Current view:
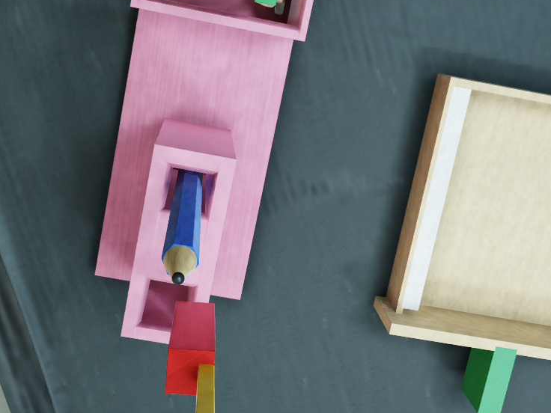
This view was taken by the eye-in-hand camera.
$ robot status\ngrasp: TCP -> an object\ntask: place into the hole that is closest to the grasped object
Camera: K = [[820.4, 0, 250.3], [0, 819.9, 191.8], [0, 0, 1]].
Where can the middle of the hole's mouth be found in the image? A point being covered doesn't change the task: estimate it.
(167, 305)

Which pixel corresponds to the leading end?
(194, 320)

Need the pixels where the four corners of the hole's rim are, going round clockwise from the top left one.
(145, 276), (197, 285), (188, 334), (136, 325)

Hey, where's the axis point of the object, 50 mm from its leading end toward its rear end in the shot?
(190, 362)

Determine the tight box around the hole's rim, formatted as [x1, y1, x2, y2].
[136, 276, 197, 334]

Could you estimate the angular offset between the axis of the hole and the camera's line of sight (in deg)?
20°

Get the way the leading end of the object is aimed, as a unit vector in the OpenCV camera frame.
[-0.05, -0.12, 0.99]

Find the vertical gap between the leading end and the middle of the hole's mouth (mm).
26.9 mm

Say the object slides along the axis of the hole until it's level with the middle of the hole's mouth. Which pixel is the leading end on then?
(195, 297)

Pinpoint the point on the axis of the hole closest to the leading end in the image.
(163, 329)

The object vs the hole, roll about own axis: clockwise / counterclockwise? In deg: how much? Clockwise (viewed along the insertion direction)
Counterclockwise, 6°

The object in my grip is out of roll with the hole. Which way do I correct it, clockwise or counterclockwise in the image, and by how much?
Clockwise, by 6°.

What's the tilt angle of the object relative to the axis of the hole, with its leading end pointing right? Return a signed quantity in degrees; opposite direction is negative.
1

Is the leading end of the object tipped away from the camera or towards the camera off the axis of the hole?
Away

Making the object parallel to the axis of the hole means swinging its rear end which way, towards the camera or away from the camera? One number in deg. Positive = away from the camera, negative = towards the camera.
5

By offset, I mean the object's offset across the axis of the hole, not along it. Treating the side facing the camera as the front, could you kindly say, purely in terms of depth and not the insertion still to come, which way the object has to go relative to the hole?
Toward the back
